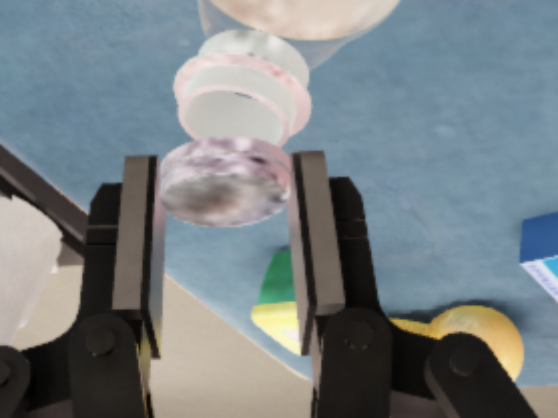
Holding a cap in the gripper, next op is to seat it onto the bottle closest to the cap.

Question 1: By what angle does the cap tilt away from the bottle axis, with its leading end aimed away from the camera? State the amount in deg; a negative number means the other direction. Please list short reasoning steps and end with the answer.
Leading end at [225, 168]
10 mm back along its center line: [227, 211]
If it were straight, that would be at [215, 208]
The difference has a component of 1.4 px farther from the camera
At about 2.35 px/mm, that's 1.4 / 2.35 = 0.6 mm
Its back end leans asin(0.6 / 10) = 3° that way, so its leading end points closer to the camera
=> -3
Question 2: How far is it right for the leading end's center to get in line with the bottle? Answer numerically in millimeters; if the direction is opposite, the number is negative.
-1.0
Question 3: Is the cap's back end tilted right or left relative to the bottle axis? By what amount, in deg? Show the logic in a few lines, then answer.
Leading end at [225, 168]
10 mm back along its center line: [227, 211]
If it were straight, that would be at [215, 208]
The difference has a component of 12.3 px right
At about 4.82 px/mm, that's 12.3 / 4.82 = 2.6 mm
Its back end leans asin(2.6 / 10) = 15° that way, so its leading end points left
=> Right, 15°
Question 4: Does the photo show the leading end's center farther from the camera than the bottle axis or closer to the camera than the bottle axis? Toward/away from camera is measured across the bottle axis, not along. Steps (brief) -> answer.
Leading end at [225, 168], bottle at [232, 124]
Gap along the axis ≈ 9.0 mm
Pushed straight on, it lands at [234, 135]
Its miss has a component of 10.1 px farther from the camera
Scale that way ≈ 2.65 px/mm
Offset = 10.1 / 2.65 = 3.8 mm
=> Farther
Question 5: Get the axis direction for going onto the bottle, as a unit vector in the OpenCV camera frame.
[0.22, -0.82, 0.52]
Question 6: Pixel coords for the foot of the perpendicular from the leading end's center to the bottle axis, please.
[223, 158]
